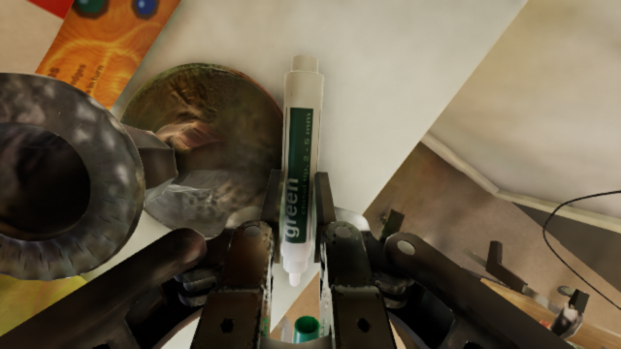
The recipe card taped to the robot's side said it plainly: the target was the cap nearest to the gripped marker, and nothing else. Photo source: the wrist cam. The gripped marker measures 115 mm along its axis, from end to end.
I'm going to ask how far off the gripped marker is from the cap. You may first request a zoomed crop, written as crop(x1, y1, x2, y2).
crop(200, 199, 350, 349)
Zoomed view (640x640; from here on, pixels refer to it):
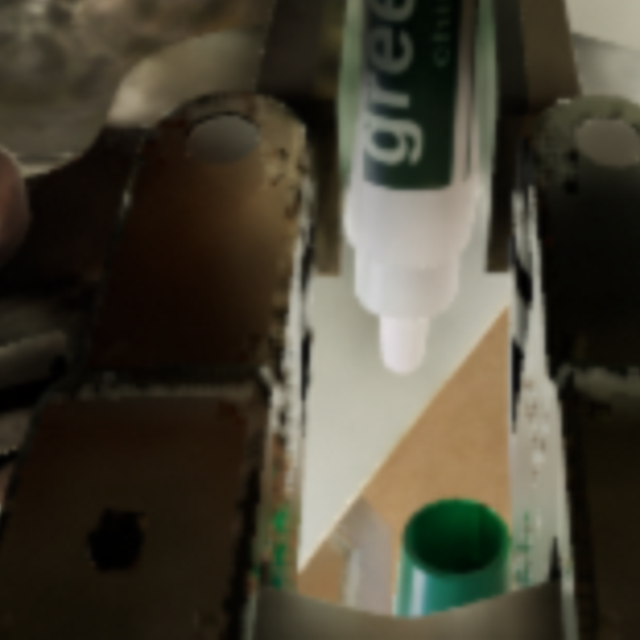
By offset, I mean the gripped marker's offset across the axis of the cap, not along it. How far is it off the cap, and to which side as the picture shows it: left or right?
8.2 mm to the left
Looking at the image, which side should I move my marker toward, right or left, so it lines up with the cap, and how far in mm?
Right, 8.2 mm
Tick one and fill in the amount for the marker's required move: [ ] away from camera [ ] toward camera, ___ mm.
Away from camera, 5.7 mm
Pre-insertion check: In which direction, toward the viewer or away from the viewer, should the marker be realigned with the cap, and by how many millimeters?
Away from the viewer, 5.7 mm
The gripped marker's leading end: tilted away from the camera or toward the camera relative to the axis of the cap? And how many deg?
away, 6 degrees
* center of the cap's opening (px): [456, 535]
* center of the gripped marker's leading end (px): [402, 372]
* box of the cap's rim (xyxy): [409, 501, 504, 573]
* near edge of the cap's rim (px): [456, 574]
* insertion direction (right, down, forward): [-0.04, 0.99, 0.14]
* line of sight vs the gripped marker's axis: 51 degrees
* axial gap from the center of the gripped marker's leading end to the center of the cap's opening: 28.0 mm
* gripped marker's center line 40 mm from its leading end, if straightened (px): [412, 72]
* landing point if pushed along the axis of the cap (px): [395, 567]
